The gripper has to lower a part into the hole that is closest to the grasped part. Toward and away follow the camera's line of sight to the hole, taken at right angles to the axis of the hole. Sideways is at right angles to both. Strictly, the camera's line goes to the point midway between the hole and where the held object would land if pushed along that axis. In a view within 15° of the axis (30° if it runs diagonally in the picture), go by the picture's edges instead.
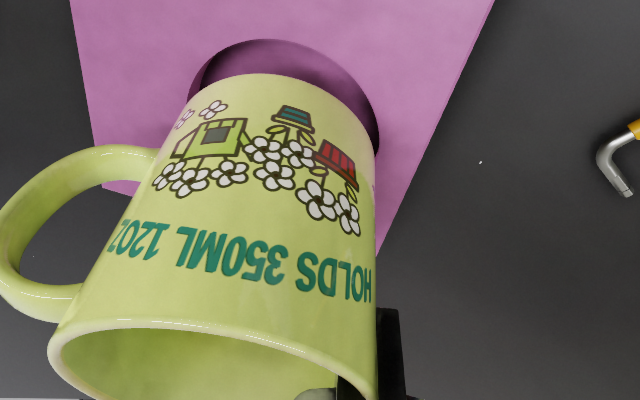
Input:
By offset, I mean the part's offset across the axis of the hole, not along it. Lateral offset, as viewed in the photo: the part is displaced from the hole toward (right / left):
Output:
Right
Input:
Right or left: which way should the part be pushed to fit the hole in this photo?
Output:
It should be pushed to the left.
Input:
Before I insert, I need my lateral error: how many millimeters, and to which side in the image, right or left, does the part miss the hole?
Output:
2.4 mm, right
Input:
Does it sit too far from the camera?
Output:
Yes.
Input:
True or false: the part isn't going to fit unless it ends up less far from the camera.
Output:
True
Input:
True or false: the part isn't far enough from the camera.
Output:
False
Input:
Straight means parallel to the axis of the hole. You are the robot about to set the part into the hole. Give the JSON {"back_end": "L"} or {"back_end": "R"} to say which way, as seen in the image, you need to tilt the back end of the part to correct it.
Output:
{"back_end": "L"}
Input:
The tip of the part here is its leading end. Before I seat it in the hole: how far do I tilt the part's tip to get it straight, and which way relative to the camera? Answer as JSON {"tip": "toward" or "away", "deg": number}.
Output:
{"tip": "away", "deg": 5}
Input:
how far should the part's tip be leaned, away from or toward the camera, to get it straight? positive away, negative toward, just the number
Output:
+5°
